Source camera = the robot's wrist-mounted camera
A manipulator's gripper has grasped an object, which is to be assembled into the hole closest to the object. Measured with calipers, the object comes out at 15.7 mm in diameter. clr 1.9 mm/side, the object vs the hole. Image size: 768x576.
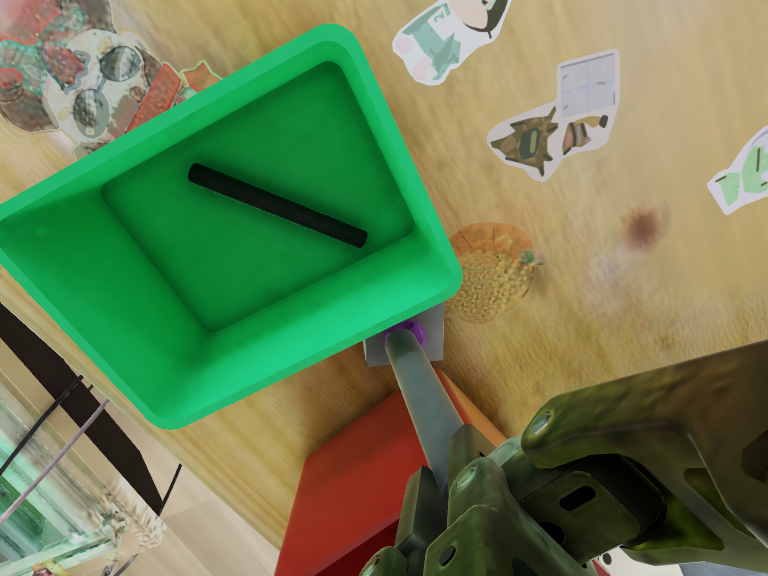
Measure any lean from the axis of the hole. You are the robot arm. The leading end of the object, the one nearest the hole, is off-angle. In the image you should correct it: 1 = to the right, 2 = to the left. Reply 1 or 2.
1

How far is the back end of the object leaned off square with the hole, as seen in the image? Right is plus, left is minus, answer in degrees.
4°

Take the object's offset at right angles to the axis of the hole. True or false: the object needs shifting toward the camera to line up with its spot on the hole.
False

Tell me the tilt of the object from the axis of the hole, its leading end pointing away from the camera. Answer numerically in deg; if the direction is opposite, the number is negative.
6

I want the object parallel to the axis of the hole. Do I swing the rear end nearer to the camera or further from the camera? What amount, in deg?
6° further

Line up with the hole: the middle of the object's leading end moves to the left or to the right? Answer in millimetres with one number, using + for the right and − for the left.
2.7

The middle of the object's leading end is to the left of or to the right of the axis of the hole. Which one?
left

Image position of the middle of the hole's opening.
[404, 338]

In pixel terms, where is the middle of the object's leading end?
[400, 342]

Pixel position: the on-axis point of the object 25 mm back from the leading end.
[410, 364]

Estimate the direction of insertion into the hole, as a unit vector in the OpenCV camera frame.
[-0.11, -0.39, 0.91]

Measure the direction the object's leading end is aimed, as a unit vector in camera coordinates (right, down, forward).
[-0.15, -0.28, 0.95]

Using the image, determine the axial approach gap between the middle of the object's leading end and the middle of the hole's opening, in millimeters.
7.7
